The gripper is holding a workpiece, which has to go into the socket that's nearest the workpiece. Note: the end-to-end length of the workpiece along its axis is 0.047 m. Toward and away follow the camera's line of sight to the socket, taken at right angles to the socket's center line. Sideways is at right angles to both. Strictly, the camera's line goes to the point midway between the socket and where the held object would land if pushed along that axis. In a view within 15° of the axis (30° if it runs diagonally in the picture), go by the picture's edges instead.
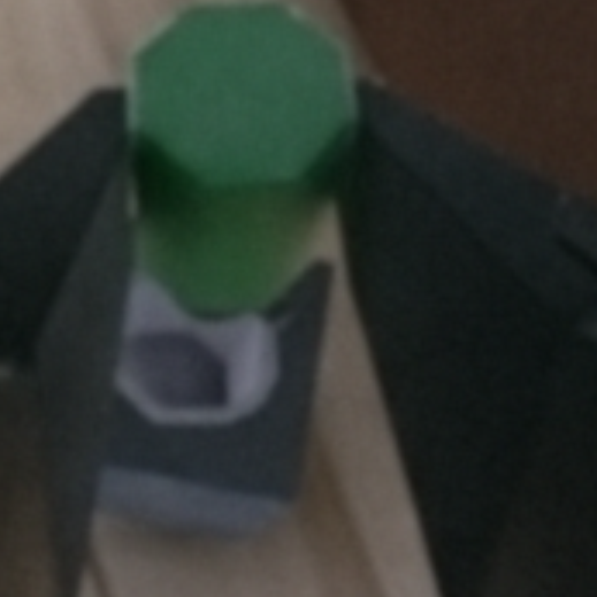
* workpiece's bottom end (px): (217, 276)
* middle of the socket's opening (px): (190, 340)
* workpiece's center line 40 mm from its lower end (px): (237, 122)
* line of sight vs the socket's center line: 20 degrees
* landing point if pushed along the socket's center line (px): (192, 331)
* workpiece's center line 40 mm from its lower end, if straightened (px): (283, 123)

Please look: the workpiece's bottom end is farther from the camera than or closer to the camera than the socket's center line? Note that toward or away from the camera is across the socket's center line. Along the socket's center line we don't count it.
farther

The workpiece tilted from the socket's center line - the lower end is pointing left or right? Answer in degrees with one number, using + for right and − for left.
6

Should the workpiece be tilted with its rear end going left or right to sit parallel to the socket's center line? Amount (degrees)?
right, 6 degrees
